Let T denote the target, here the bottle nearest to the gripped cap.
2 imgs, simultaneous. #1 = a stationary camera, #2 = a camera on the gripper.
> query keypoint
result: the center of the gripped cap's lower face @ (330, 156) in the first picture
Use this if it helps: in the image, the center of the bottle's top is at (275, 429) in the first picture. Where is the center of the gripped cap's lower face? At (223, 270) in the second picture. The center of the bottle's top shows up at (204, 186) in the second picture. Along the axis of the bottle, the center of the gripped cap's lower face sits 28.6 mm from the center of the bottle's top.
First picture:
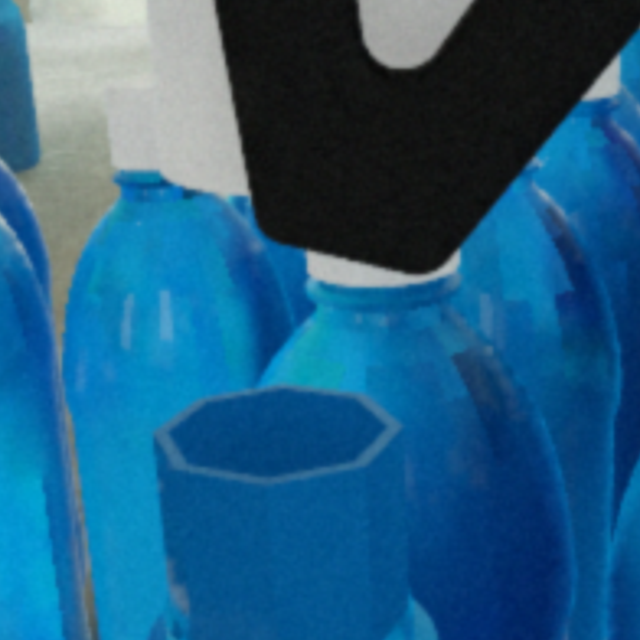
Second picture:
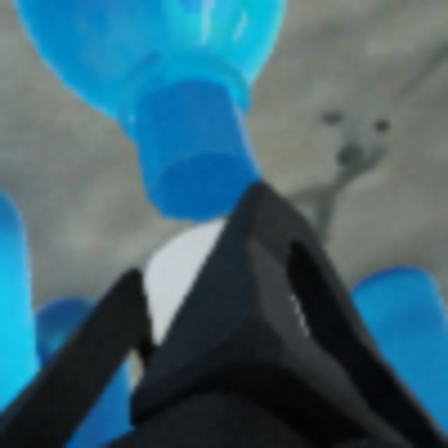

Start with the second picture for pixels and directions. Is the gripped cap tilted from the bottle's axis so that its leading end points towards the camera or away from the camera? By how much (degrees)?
1° away
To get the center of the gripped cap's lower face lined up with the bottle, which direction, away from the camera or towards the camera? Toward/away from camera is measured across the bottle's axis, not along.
Away
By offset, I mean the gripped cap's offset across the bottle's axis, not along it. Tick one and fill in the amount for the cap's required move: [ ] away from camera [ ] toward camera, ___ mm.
Away from camera, 8 mm
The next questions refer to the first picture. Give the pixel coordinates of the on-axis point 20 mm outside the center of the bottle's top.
(263, 239)
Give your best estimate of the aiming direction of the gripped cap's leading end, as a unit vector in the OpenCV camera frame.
[0.08, 0.94, 0.33]
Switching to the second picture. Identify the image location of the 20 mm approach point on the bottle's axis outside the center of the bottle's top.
(222, 259)
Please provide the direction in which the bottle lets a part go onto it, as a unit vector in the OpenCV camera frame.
[-0.14, -0.80, 0.58]
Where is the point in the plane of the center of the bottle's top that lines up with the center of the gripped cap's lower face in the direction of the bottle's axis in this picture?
(196, 161)
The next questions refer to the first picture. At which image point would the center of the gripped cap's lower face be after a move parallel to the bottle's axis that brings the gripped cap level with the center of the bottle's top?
(343, 446)
